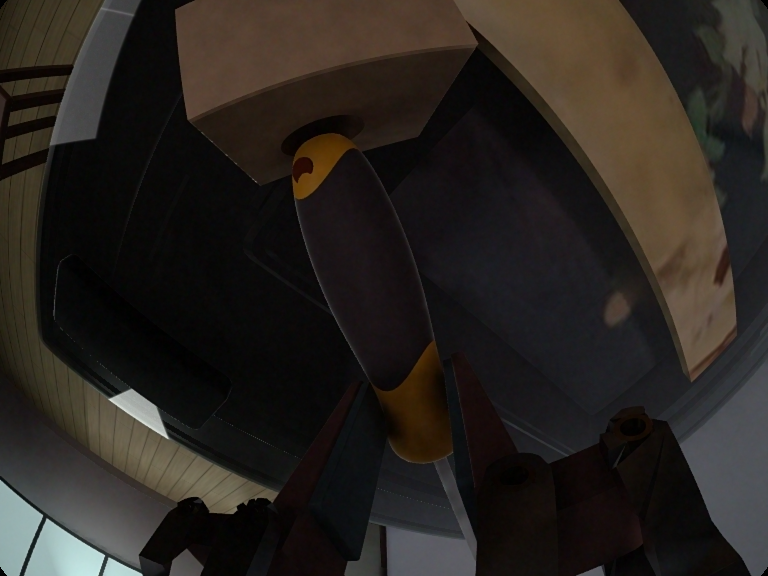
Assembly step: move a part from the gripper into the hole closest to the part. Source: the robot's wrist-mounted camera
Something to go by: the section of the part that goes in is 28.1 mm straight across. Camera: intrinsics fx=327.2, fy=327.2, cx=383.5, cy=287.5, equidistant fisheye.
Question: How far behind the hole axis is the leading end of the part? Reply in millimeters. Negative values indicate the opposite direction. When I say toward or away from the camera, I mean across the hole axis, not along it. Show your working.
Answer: Leading end at [318, 140], hole at [323, 136]
Gap along the axis ≈ 1.5 mm
Pushed straight in, it lands at [316, 136]
Its miss has a component of 2.0 px toward the viewer
Scale that way ≈ 1.11 px/mm
Offset = 2.0 / 1.11 = 1.8 mm
=> -1.8

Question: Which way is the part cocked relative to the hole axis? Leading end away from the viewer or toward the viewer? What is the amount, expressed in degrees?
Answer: 1 degree away

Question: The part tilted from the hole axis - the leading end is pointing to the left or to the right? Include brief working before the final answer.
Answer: Leading end at [318, 140]
50 mm back along its center line: [372, 286]
If it were straight, that would be at [367, 287]
The difference has a component of 5.2 px to the right
At about 3.21 px/mm, that's 5.2 / 3.21 = 1.6 mm
Its tail end leans asin(1.6 / 50) = 2° that way, so its leading end points to the left
=> Left
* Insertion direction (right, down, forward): [-0.32, -0.94, -0.12]
